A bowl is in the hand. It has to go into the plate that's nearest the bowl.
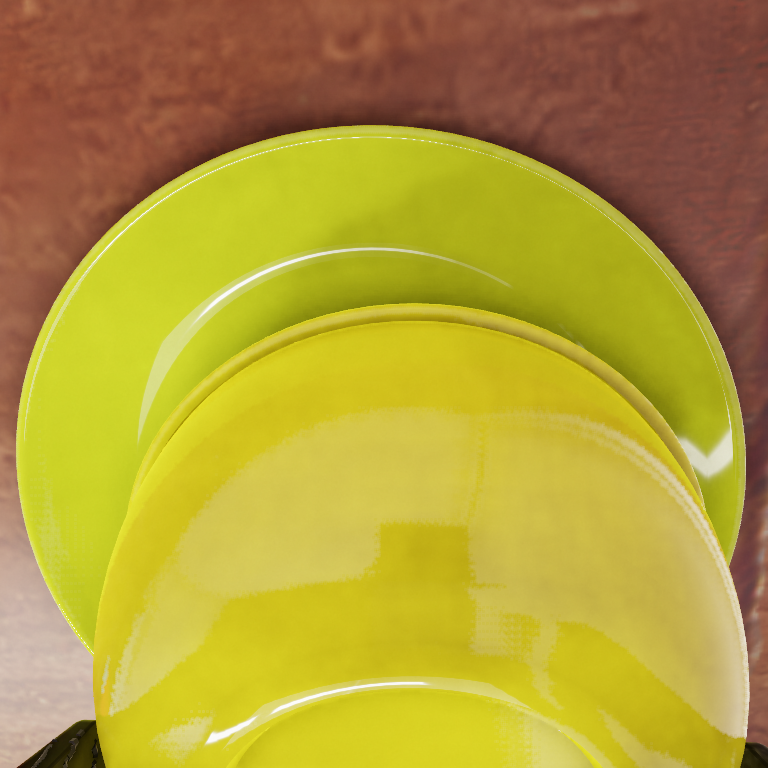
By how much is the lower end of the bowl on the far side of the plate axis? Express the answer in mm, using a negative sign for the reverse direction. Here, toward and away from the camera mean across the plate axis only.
9.2
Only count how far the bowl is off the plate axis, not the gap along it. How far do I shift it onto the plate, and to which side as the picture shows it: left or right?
9.0 mm to the left
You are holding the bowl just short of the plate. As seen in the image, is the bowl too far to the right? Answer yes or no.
Yes
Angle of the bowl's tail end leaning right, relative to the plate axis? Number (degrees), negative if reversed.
1
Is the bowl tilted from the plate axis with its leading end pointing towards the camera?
Yes
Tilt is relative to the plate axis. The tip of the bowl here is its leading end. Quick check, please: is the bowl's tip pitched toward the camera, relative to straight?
Yes
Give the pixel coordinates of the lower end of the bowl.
(410, 581)
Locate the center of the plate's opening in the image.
(371, 519)
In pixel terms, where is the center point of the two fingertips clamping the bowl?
(411, 759)
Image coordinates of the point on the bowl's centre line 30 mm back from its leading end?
(412, 713)
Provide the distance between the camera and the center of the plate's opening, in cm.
12.0 cm
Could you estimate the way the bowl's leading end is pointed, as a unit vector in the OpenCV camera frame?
[0.04, -0.33, 0.94]
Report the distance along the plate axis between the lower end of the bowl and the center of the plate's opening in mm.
7.7 mm
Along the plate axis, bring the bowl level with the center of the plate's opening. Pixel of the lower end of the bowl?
(410, 559)
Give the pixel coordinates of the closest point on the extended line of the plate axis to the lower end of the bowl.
(368, 539)
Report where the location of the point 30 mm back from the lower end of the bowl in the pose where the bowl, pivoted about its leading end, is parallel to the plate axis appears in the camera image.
(411, 703)
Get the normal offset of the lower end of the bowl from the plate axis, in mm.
12.9 mm
